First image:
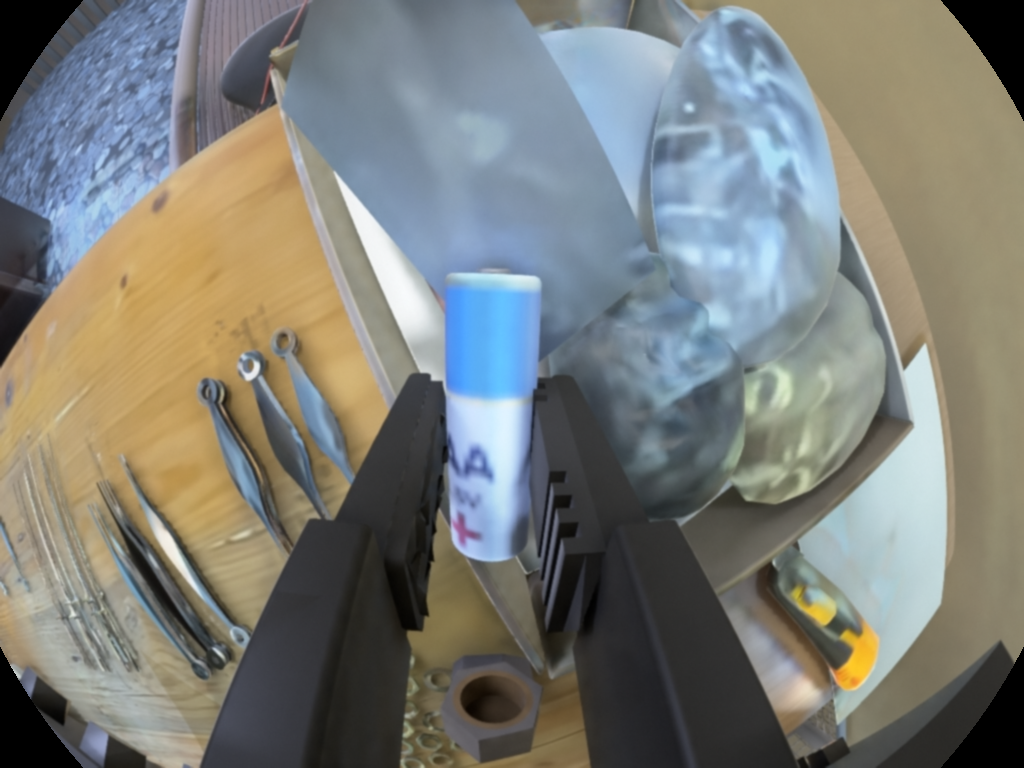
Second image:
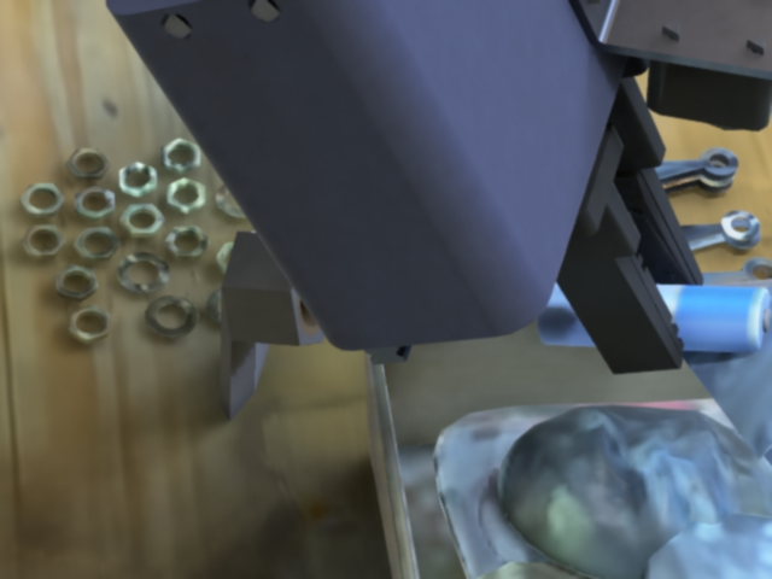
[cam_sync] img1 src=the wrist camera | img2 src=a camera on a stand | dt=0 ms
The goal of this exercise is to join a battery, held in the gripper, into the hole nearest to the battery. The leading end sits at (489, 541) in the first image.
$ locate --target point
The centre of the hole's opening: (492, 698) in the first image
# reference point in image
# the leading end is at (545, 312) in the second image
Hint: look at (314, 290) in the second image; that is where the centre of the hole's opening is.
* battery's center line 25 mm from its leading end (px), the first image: (491, 425)
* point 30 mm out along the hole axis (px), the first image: (492, 633)
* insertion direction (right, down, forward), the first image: [-0.02, 0.97, 0.23]
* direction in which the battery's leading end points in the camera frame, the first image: [-0.03, 0.96, 0.28]
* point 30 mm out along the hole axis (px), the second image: (435, 299)
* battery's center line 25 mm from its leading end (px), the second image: (653, 317)
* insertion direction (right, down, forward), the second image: [-0.94, -0.07, 0.33]
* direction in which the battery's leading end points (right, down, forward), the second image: [-0.93, -0.03, 0.38]
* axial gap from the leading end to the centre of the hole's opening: 56 mm
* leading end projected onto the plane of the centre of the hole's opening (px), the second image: (317, 295)
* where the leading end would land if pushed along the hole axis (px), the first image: (491, 692)
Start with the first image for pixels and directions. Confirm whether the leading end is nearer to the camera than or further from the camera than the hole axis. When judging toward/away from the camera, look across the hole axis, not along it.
further
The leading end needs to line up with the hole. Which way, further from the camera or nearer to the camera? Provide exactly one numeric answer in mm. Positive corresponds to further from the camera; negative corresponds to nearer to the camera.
-2
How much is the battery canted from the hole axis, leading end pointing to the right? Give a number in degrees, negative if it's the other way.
0
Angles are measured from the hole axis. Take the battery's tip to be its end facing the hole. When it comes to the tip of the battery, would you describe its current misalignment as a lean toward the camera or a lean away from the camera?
Away
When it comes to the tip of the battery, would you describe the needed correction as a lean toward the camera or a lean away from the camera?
Toward
